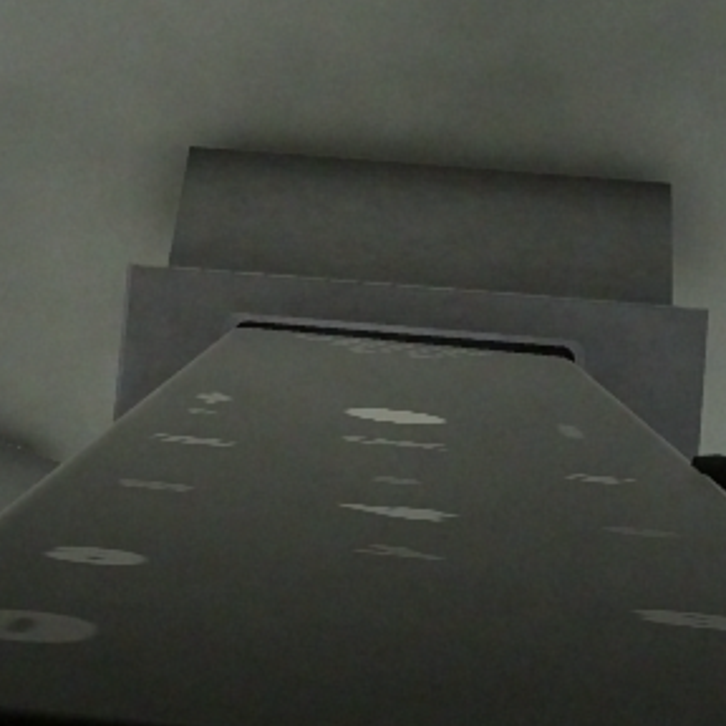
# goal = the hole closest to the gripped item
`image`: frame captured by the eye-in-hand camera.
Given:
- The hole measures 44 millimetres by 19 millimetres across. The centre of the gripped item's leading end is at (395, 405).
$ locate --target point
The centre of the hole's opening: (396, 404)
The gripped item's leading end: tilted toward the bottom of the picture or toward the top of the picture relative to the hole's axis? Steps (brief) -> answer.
Leading end at (395, 405)
50 mm back along its center line: (397, 472)
If it were straight, that would be at (386, 392)
The difference has a component of 79.7 px toward the bottom of the picture
At about 11.6 px/mm, that's 79.7 / 11.6 = 6.9 mm
Its rear end leans asin(6.9 / 50) = 8° that way, so its leading end points toward the top of the picture
Final answer: Up
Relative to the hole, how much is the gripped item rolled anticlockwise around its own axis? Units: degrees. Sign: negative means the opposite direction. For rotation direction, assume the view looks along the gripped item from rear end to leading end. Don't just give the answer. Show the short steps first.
Across its leading end, its midline runs from (224, 389) to (567, 421)
Matched to the hole, that would run from (224, 391) to (567, 419)
So it's rolled about 1° clockwise
Final answer: -1
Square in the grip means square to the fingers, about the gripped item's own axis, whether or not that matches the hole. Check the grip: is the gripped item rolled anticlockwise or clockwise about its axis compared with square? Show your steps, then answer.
Across its leading end, its midline runs from (224, 389) to (567, 421)
Square in the fingers, that would run from (224, 405) to (568, 405)
So it's rolled about 6° clockwise
Final answer: Clockwise
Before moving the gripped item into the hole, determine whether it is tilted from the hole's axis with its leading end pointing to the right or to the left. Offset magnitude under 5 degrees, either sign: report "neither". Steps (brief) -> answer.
Leading end at (395, 405)
50 mm back along its center line: (397, 472)
If it were straight, that would be at (386, 392)
The difference has a component of 10.5 px to the right
At about 11.58 px/mm, that's 10.5 / 11.58 = 0.9 mm
Its rear end leans asin(0.9 / 50) = 1° that way, so its leading end points to the left
Final answer: neither
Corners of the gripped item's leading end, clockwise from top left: (230, 325), (573, 357), (560, 486), (219, 453)
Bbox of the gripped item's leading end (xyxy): [219, 325, 573, 486]
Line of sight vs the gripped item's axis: 7 degrees
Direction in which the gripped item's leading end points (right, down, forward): [0.04, -0.06, 1.00]
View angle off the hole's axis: 2 degrees
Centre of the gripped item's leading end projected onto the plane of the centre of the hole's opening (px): (396, 407)
